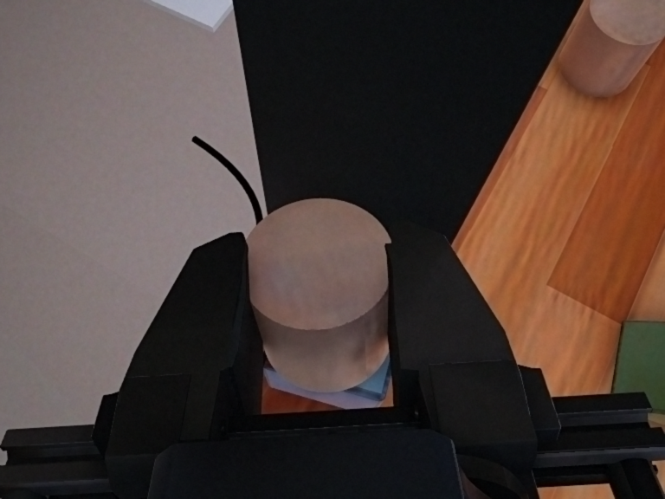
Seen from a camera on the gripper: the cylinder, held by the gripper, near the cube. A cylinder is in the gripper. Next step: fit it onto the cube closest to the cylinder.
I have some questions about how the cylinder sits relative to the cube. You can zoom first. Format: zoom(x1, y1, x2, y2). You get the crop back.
zoom(130, 149, 480, 499)
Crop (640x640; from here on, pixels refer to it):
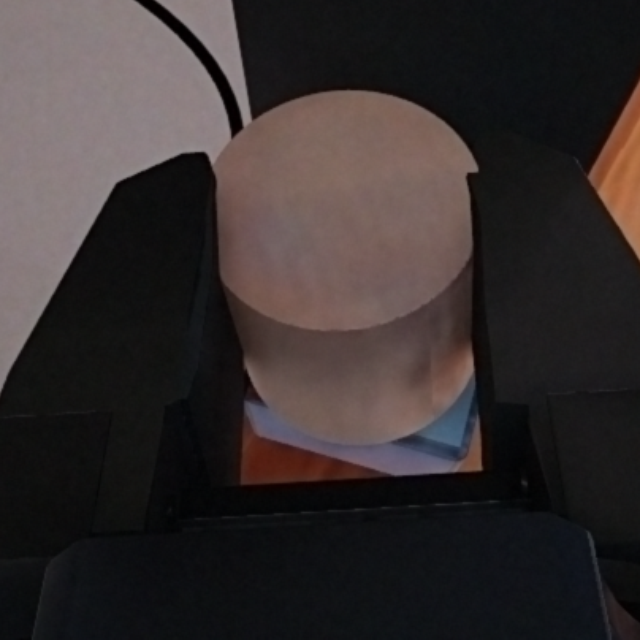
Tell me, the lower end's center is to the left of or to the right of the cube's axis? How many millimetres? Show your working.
Lower end at (361, 332), cube at (381, 317)
Gap along the axis ≈ 6.5 mm
Pushed straight on, it lands at (360, 345)
Its miss has a component of 21.5 px to the left
Scale that way ≈ 7.75 px/mm
Offset = 21.5 / 7.75 = 2.8 mm
=> left, 2.8 mm
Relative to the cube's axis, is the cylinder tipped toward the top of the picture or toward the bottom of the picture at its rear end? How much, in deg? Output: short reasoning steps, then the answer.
Lower end at (361, 332)
20 mm back along its center line: (348, 250)
If it were straight, that would be at (365, 285)
The difference has a component of 36.8 px toward the top of the picture
At about 8.84 px/mm, that's 36.8 / 8.84 = 4.2 mm
Its rear end leans asin(4.2 / 20) = 12° that way, so its lower end points toward the bottom of the picture
=> up, 12 deg
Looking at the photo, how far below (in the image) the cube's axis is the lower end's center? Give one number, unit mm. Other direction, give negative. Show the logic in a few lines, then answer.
Lower end at (361, 332), cube at (381, 317)
Gap along the axis ≈ 6.5 mm
Pushed straight on, it lands at (360, 345)
Its miss has a component of 28.7 px toward the bottom of the picture
Scale that way ≈ 7.56 px/mm
Offset = 28.7 / 7.56 = 3.8 mm
=> 3.8
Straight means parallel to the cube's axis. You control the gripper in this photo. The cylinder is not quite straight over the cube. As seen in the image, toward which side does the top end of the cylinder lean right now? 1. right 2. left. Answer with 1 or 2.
2
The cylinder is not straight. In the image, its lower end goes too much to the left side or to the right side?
right
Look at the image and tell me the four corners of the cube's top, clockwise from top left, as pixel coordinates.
(303, 183), (521, 242), (467, 463), (234, 396)
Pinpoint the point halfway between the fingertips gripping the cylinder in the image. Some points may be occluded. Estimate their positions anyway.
(348, 216)
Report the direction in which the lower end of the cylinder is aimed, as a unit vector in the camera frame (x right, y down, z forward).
[0.06, 0.56, 0.83]
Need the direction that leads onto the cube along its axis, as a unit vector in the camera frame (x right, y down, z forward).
[-0.03, 0.37, 0.93]
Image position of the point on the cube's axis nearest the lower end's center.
(383, 303)
